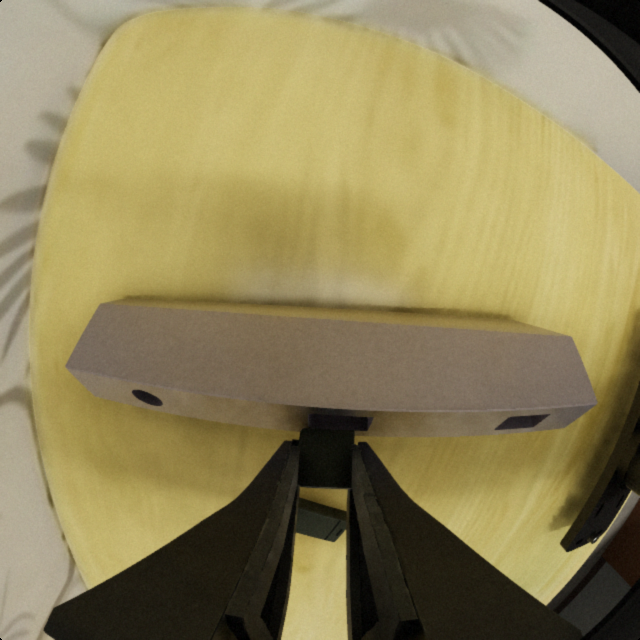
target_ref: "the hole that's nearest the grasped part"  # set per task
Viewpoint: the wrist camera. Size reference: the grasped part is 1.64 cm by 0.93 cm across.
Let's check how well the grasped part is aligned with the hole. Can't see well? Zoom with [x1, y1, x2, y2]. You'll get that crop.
[250, 400, 410, 560]
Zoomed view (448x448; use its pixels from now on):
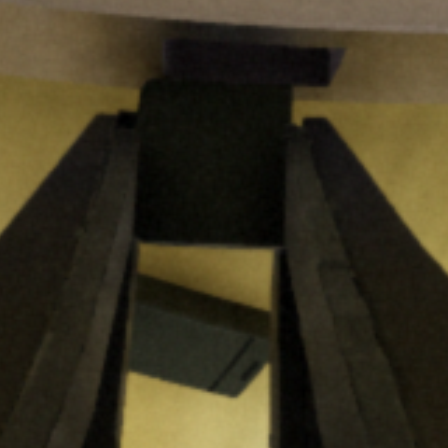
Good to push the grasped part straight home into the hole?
No. Tilt the grasped part's tail end 6° toward the camera, pivoting on its leading end. Move the grasped part 4 mm right and 6 mm toward the camera. Then slide it straight in.
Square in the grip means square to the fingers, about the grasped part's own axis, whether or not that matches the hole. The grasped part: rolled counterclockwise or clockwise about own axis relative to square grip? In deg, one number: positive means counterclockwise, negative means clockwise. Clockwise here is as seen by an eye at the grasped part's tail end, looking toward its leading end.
0
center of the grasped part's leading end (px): [215, 90]
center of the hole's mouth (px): [250, 64]
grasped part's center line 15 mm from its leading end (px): [208, 222]
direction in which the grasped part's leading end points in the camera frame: [0.06, -0.82, 0.57]
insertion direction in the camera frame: [0.07, -0.76, 0.65]
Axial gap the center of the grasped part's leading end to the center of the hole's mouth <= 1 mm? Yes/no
yes
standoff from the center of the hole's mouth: 1 mm
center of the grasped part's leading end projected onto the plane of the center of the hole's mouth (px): [216, 83]
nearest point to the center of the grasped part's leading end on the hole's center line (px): [250, 71]
